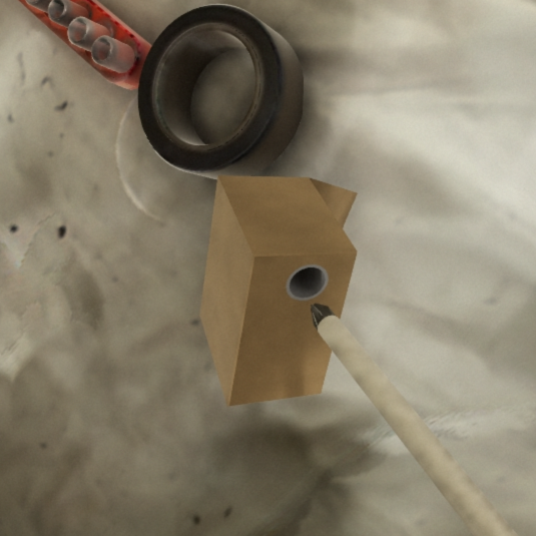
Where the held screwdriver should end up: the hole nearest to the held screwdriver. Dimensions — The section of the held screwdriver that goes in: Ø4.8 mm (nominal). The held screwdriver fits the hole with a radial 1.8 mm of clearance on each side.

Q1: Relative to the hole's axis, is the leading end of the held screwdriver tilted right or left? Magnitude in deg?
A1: Left, 8°
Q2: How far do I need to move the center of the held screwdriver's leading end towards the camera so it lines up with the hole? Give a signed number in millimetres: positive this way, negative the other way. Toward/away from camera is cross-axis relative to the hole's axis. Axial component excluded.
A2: -5.5
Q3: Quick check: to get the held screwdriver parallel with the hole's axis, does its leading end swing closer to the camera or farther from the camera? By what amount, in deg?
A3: 0°
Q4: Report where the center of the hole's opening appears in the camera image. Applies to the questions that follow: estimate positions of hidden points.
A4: (307, 282)
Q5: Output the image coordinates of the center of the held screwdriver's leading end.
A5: (313, 306)
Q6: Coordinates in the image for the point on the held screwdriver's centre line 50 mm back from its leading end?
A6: (458, 489)
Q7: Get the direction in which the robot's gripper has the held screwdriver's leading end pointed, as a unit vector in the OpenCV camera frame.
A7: [-0.51, -0.46, 0.73]
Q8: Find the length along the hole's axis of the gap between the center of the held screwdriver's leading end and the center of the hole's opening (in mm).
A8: 13.2 mm
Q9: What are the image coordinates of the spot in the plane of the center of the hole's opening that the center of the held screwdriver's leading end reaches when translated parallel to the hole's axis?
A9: (293, 268)
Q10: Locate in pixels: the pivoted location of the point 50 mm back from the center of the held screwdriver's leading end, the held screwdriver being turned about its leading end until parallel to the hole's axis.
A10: (420, 517)
